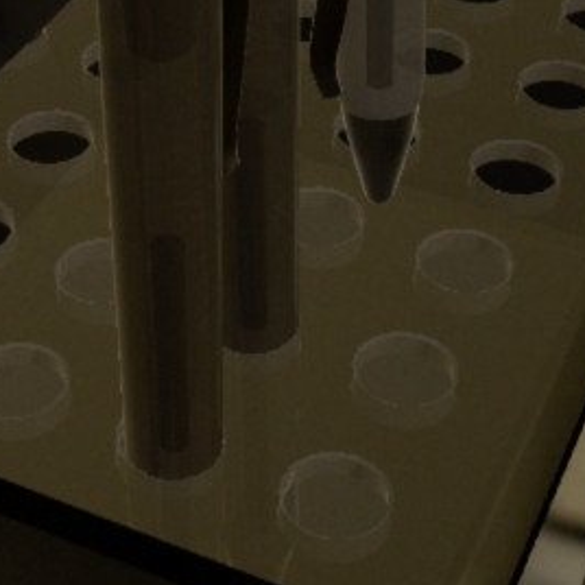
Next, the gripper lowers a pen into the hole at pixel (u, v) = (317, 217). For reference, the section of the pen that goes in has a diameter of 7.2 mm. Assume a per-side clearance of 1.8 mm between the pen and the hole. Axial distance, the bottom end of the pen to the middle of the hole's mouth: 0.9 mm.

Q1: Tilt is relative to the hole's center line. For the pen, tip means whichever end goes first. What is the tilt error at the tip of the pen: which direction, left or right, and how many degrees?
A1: Right, 3°
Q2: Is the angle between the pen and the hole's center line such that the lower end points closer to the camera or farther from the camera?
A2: closer
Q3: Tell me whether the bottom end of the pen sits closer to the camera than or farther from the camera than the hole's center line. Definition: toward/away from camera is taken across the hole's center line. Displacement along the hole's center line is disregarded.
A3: farther
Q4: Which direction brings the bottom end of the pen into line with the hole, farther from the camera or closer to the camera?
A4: closer
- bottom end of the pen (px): (379, 198)
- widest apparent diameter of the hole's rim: 88 px
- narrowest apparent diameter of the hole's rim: 55 px
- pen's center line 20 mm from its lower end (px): (379, 62)
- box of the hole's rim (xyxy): [273, 190, 361, 245]
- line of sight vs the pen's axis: 54°
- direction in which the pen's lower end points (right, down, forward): [0.06, 0.80, 0.60]
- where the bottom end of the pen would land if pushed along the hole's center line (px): (378, 204)
